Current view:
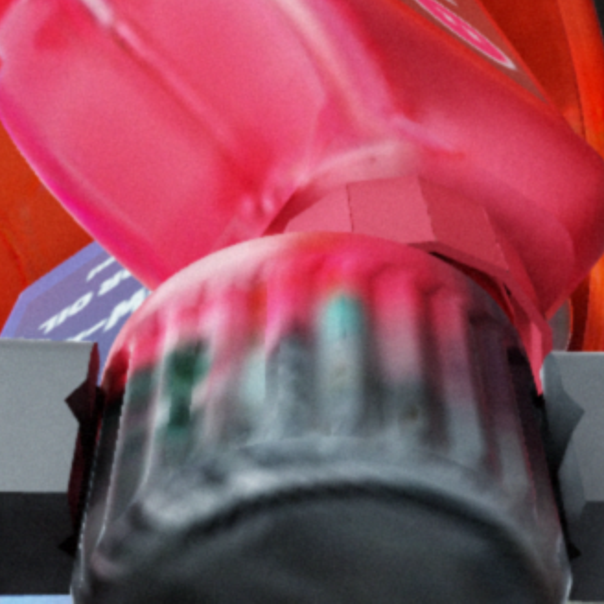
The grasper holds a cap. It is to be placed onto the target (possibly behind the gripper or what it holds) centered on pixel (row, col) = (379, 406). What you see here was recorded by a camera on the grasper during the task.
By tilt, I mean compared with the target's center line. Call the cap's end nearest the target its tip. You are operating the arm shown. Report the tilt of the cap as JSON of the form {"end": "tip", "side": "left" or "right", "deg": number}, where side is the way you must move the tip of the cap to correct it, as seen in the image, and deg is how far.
{"end": "tip", "side": "left", "deg": 1.6}
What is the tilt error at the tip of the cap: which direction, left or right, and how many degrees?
Right, 1.6°
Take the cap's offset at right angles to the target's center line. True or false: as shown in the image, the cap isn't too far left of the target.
False
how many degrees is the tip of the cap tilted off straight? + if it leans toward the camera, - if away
+9.0°
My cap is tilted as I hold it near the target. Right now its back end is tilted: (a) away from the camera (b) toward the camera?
a
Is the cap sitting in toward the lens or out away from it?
in
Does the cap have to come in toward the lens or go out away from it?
out
